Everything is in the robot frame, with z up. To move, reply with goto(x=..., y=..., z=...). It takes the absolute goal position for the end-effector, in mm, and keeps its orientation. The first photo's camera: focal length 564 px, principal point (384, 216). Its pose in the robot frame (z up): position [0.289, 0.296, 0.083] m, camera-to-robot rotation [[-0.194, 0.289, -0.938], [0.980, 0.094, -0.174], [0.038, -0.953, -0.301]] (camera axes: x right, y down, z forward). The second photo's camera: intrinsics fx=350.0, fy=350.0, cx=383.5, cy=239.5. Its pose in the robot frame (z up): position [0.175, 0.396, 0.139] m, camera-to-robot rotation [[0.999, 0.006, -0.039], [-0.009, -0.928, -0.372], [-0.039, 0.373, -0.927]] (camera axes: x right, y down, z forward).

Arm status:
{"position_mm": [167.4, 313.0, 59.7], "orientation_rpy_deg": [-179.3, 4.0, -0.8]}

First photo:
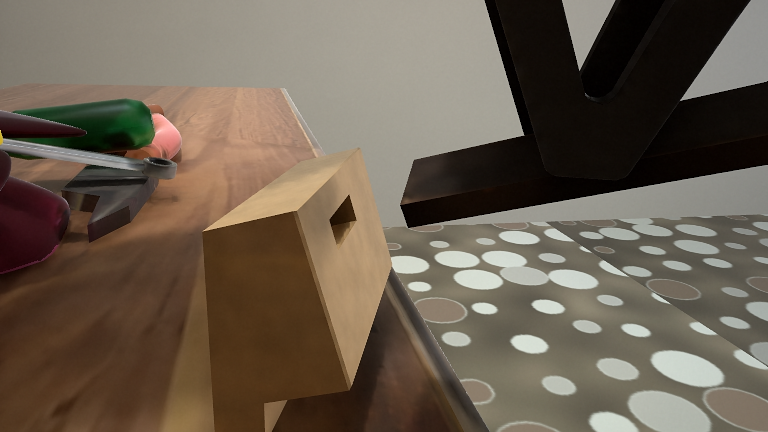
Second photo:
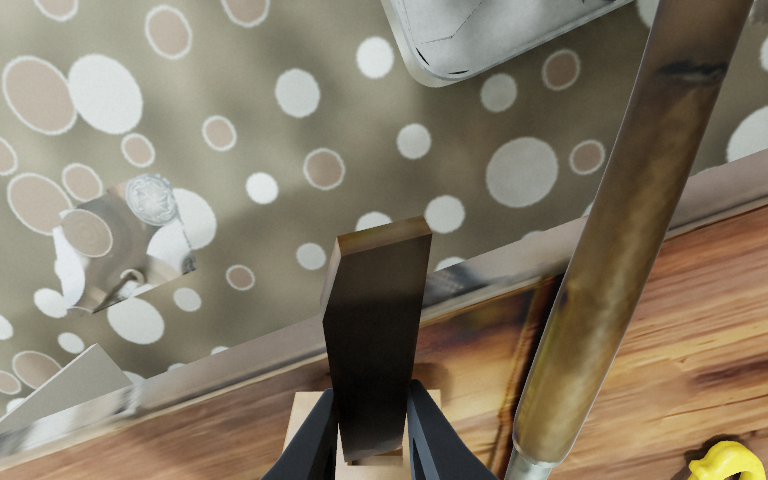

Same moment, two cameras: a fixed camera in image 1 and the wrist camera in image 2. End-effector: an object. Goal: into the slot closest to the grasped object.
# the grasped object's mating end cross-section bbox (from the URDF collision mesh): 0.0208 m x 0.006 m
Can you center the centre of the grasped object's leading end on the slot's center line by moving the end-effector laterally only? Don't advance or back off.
goto(x=167.0, y=313.9, z=56.7)
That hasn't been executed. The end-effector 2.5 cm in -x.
goto(x=142.4, y=313.0, z=59.7)
